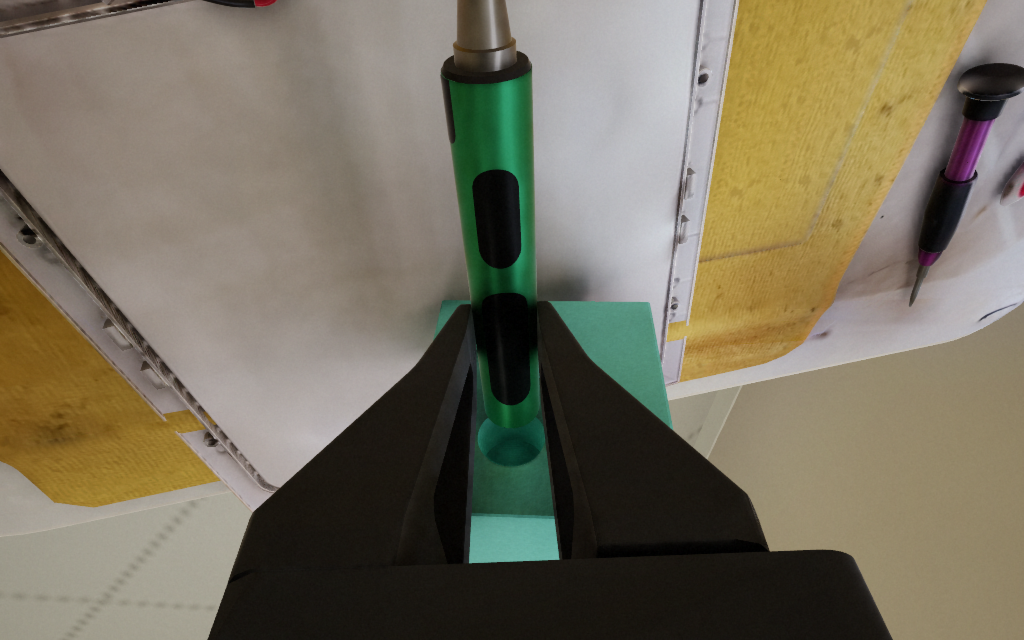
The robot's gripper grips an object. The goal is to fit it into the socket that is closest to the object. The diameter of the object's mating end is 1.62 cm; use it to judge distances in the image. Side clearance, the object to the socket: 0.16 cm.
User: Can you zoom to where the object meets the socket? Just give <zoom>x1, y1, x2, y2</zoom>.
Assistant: <zoom>360, 200, 670, 510</zoom>
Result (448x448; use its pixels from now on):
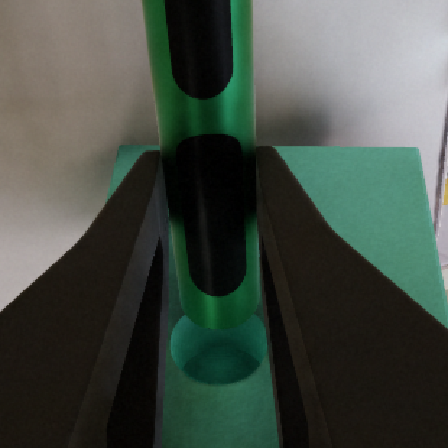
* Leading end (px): (220, 299)
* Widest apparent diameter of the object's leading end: 79 px
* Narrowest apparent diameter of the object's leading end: 63 px
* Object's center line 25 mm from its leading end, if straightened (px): (214, 214)
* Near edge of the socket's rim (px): (221, 385)
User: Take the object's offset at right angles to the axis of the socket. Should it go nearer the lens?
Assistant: Yes
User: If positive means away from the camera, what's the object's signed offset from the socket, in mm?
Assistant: +8.5 mm
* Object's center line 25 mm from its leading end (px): (213, 213)
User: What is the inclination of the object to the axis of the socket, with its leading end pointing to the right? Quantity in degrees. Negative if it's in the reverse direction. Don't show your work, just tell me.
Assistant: 0
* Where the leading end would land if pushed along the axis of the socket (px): (220, 306)
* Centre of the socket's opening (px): (218, 341)
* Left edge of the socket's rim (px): (169, 345)
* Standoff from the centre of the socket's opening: 0.0024 m
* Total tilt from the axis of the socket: 0°
